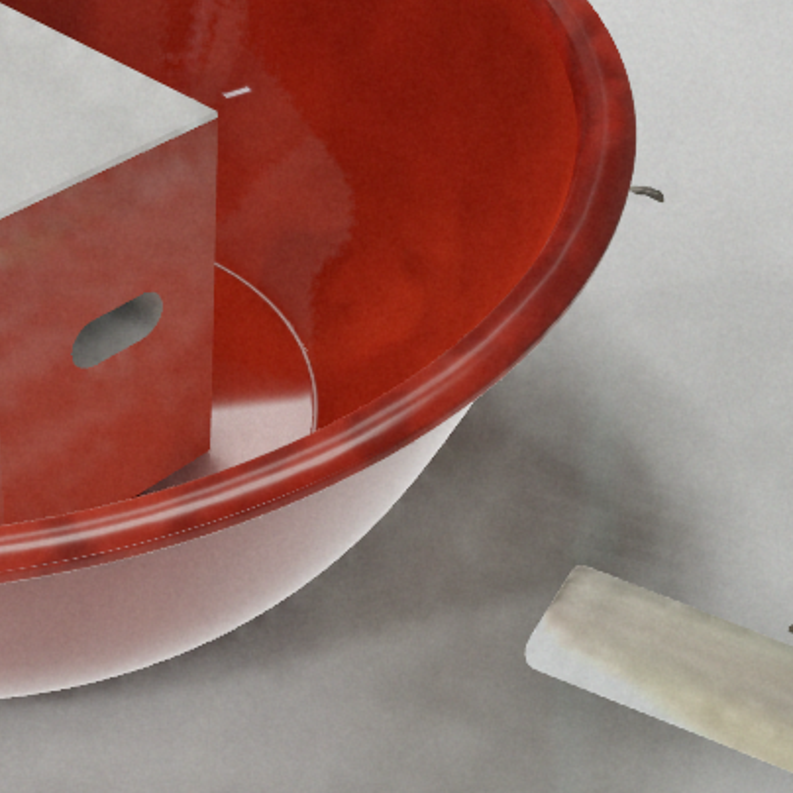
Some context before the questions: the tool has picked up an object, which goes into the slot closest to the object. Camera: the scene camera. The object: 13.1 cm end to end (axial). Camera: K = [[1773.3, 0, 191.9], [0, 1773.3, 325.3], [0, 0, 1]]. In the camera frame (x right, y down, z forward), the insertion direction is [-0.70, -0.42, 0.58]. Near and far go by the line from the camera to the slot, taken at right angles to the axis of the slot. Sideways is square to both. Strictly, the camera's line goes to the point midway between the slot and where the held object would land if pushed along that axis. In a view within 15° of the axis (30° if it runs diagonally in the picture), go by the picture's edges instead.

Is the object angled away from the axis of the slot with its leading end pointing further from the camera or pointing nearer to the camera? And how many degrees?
nearer, 9 deg
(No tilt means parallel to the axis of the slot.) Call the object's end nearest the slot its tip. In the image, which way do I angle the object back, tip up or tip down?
Tip up
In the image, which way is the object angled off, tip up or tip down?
Tip down
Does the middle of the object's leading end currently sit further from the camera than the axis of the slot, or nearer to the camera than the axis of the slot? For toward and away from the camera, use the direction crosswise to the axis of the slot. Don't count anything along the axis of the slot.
nearer
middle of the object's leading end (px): (548, 611)
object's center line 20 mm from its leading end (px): (749, 690)
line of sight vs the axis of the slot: 53 deg
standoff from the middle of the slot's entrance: 0.0657 m
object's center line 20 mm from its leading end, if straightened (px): (726, 723)
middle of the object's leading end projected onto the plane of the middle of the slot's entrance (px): (101, 328)
